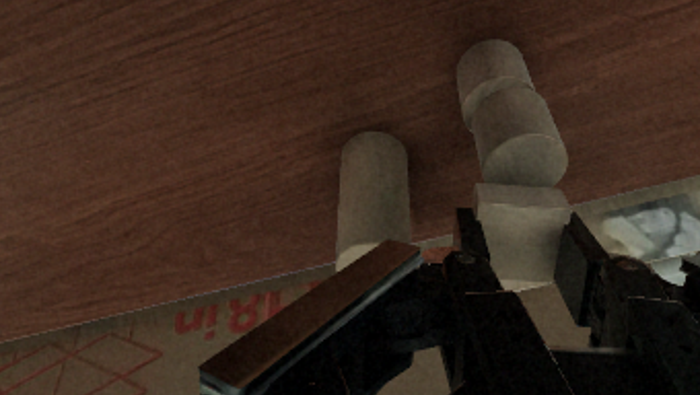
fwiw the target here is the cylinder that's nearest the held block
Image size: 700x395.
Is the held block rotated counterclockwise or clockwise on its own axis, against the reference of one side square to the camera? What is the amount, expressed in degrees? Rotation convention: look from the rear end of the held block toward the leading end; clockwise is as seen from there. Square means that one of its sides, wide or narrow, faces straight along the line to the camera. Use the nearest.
22 degrees clockwise
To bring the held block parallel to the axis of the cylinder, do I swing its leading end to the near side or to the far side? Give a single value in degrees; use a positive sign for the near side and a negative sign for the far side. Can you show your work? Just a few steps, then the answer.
Leading end at [511, 221]
10 mm back along its center line: [515, 237]
If it were straight, that would be at [516, 243]
The difference has a component of 5.1 px to the near side
At about 1.95 px/mm, that's 5.1 / 1.95 = 2.6 mm
Its rear end leans asin(2.6 / 10) = 15° that way, so its leading end points to the far side
Answer: 15
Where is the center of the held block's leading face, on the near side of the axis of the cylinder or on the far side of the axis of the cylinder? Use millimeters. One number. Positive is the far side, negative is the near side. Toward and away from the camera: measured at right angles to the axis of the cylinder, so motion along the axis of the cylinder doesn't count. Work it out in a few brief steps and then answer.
Leading end at [511, 221], cylinder at [525, 169]
Gap along the axis ≈ 7.3 mm
Pushed straight on, it lands at [508, 207]
Its miss has a component of 32.0 px to the far side
Scale that way ≈ 2.05 px/mm
Offset = 32.0 / 2.05 = 15.6 mm
Answer: 15.6
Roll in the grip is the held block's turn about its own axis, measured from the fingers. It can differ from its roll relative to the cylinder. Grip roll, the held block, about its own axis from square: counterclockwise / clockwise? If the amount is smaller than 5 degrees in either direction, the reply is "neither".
neither
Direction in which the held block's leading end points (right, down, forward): [0.03, -0.46, 0.89]
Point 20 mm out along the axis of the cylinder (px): [538, 211]
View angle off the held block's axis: 33 degrees
